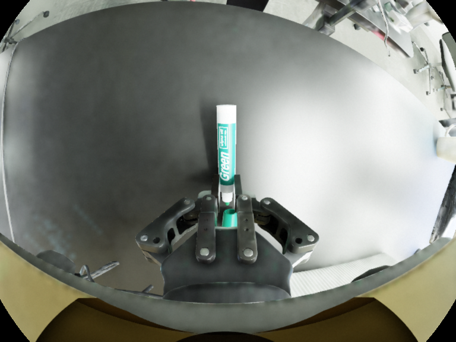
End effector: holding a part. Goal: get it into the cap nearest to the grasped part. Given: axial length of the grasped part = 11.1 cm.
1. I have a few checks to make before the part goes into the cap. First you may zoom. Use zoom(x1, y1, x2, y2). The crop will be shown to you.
zoom(170, 150, 270, 250)
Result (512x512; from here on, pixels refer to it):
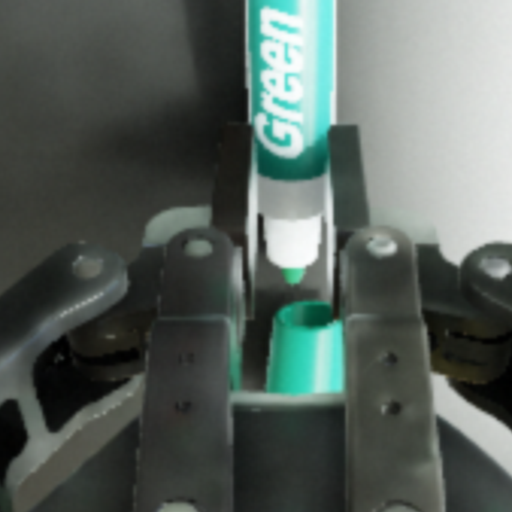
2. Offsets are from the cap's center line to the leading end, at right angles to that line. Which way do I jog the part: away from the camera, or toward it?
toward
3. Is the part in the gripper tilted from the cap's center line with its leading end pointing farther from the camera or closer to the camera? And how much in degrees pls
farther, 11.8 degrees
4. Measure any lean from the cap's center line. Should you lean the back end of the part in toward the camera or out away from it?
away
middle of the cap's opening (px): (309, 315)
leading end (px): (292, 280)
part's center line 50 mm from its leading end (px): (290, 76)
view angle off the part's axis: 55.1 degrees
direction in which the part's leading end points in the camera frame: [0.01, 0.91, 0.41]
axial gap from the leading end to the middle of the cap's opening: 7 mm
